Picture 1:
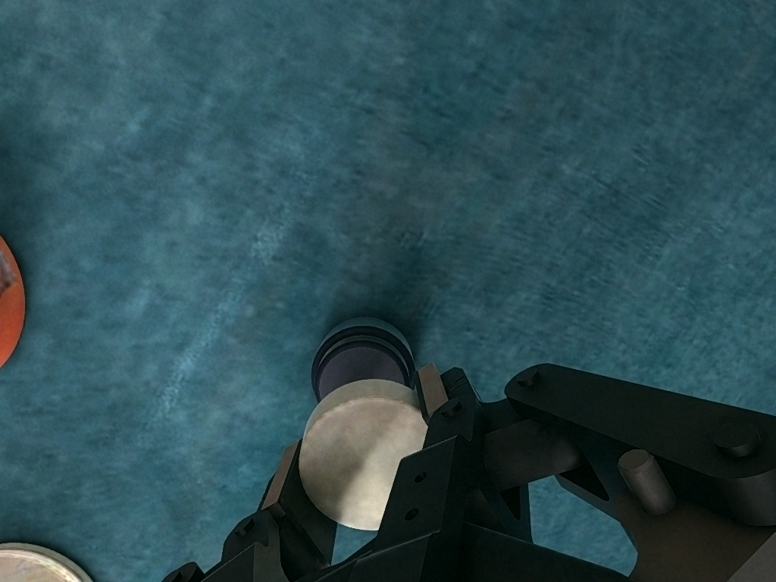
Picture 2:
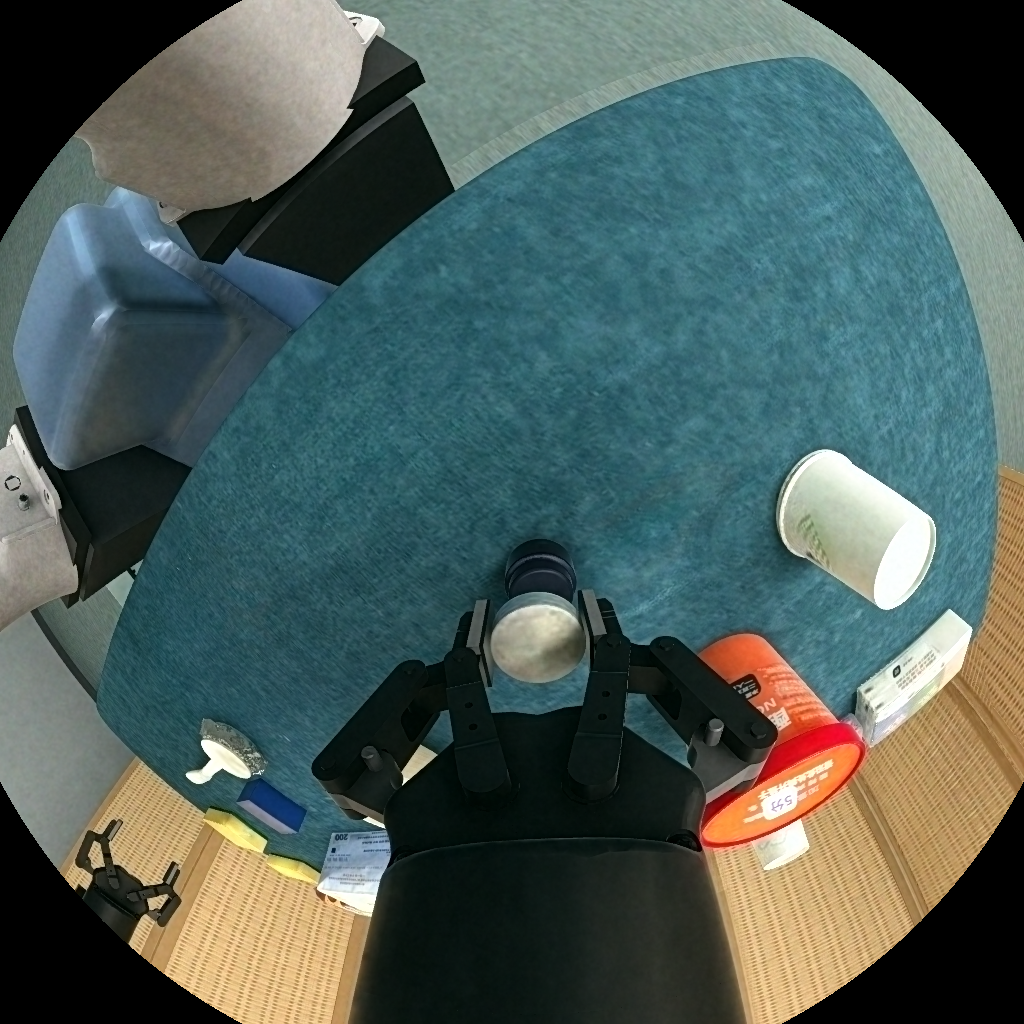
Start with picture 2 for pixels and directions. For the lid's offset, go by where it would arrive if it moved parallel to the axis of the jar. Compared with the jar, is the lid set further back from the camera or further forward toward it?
Further forward

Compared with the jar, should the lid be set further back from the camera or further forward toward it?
Further back

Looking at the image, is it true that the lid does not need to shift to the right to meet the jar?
No

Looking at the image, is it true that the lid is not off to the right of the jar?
Yes

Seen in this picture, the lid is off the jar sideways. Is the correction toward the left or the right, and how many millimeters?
Toward the right, 2 mm

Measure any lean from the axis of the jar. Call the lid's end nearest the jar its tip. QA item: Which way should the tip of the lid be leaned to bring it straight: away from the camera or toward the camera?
The tip should be leaned 5° toward the camera.
